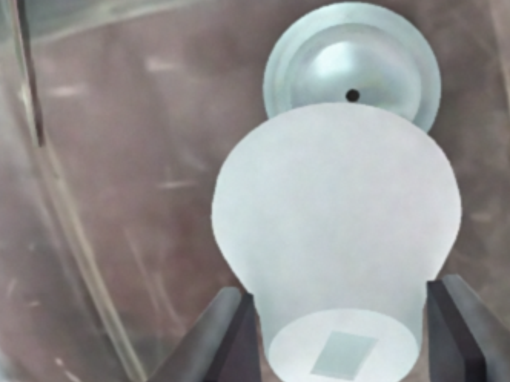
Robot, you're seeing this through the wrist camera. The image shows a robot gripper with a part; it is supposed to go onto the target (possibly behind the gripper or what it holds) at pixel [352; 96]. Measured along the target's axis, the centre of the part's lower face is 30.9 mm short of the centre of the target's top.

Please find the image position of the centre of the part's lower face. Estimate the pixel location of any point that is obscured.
[335, 203]
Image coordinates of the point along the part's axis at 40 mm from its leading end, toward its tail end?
[342, 329]
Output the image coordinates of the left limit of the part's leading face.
[217, 207]
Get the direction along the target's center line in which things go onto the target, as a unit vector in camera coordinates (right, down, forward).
[-0.01, -0.23, 0.97]
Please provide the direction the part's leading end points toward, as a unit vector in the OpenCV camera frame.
[-0.04, -0.46, 0.89]
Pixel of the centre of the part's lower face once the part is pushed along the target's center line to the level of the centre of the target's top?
[335, 157]
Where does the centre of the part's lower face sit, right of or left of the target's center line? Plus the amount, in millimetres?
Left, 5.3 mm
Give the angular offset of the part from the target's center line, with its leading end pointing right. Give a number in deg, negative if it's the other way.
-1
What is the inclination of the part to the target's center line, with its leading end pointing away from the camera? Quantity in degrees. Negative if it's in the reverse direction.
-15
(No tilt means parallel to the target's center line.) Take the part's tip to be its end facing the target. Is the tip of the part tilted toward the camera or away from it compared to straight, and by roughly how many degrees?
Toward the camera, 15°
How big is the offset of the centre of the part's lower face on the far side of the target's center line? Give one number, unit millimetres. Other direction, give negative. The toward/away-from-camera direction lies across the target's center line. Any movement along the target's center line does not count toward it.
18.0
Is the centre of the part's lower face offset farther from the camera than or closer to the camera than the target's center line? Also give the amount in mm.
Farther, 18.0 mm
